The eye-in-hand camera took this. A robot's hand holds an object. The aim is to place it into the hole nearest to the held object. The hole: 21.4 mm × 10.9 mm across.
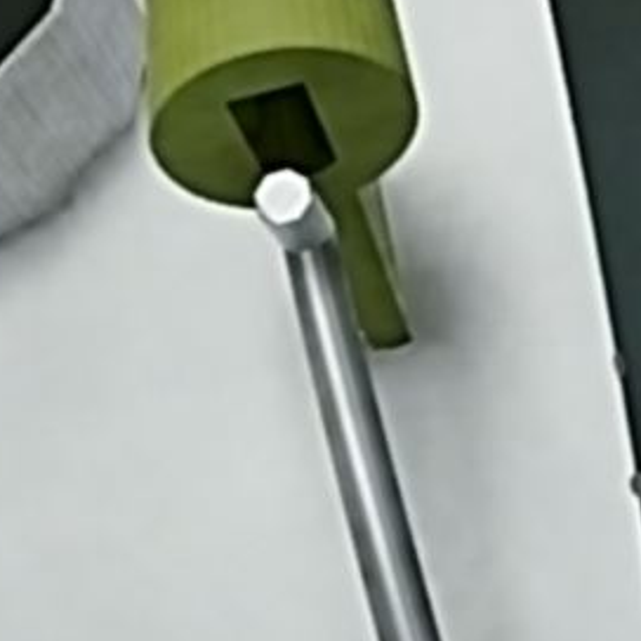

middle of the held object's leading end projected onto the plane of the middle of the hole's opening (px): [283, 124]
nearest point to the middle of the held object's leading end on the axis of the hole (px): [295, 208]
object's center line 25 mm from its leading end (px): [335, 378]

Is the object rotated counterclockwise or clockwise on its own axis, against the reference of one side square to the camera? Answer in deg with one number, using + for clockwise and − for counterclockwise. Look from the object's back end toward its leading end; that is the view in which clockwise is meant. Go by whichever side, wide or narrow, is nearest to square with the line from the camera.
-8.4
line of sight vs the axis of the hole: 53.7 degrees
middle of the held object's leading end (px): [293, 197]
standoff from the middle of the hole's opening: 12.0 mm

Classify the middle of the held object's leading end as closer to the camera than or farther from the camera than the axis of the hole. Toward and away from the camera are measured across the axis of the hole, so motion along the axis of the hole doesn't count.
closer

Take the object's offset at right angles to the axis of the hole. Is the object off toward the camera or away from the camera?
toward the camera

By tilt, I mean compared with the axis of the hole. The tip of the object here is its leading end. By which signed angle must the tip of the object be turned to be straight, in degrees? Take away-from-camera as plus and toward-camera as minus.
+8.6°
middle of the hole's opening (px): [285, 136]
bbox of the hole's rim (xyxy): [227, 82, 335, 180]
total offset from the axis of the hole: 2.9 mm
